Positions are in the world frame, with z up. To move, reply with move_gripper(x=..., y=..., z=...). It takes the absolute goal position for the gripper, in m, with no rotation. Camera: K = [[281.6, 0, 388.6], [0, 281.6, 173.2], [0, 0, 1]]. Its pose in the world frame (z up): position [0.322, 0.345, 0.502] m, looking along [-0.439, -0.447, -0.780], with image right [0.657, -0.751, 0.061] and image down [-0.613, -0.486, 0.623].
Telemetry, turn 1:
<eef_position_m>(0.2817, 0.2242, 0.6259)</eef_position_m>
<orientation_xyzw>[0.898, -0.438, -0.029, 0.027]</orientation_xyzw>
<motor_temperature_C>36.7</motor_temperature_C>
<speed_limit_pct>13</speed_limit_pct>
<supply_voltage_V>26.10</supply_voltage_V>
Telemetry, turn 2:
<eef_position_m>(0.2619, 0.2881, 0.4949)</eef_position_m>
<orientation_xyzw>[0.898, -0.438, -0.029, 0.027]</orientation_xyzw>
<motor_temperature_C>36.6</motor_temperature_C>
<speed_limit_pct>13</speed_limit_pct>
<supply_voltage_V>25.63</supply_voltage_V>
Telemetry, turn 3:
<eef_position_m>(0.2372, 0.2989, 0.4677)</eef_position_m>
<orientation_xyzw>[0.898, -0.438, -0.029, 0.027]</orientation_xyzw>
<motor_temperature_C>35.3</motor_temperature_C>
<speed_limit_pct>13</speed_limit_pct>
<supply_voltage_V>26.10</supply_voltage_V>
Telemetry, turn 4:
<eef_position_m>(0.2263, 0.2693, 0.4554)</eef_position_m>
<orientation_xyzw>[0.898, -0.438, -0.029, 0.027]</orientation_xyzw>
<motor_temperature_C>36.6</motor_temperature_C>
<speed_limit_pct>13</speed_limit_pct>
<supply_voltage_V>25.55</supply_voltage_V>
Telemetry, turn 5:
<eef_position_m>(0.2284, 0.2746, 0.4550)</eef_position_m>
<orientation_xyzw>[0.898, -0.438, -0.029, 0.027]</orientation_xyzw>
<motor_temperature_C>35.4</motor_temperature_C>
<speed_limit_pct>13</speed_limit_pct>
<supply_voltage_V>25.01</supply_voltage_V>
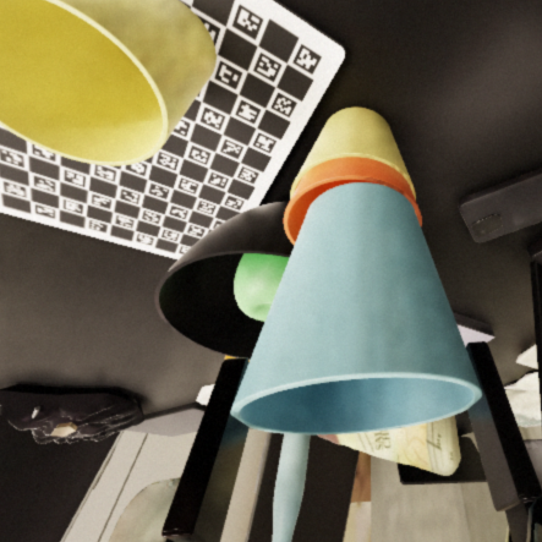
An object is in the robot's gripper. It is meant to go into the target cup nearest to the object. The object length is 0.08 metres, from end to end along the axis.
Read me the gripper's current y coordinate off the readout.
0.2746
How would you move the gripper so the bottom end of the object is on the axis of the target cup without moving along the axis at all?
move_gripper(x=0.2168, y=0.2712, z=0.4550)
